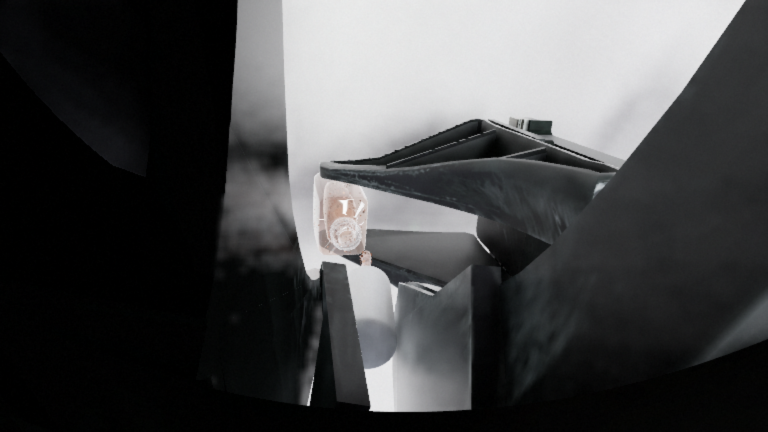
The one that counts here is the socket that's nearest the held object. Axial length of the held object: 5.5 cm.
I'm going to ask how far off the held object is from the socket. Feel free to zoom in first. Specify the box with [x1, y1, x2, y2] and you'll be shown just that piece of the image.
[320, 220, 420, 320]
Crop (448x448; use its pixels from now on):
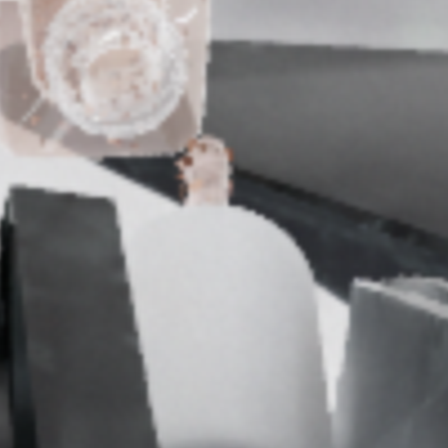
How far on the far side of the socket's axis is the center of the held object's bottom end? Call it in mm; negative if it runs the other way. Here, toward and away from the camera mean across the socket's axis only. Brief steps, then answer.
Leading end at (205, 155), socket at (121, 82)
Gap along the axis ≈ 10.2 mm
Pushed straight in, it lands at (185, 104)
Its miss has a component of 41.6 px to the far side
Scale that way ≈ 10.67 px/mm
Offset = 41.6 / 10.67 = 3.9 mm
So: +3.9
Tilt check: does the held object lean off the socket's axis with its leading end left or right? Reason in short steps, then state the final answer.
Leading end at (205, 155)
30 mm back along its center line: (206, 342)
If it were straight, that would be at (279, 350)
The difference has a component of 66.0 px left
At about 15.23 px/mm, that's 66.0 / 15.23 = 4.3 mm
Its tail end leans asin(4.3 / 30) = 8° that way, so its leading end points right
So: right
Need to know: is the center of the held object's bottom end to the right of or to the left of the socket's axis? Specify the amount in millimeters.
4.5 mm right
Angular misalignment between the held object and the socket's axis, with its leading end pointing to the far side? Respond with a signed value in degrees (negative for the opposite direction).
+4
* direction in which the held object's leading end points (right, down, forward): [-0.04, -0.32, 0.95]
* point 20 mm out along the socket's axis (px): (155, 188)
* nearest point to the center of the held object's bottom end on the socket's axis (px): (137, 133)
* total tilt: 9 degrees
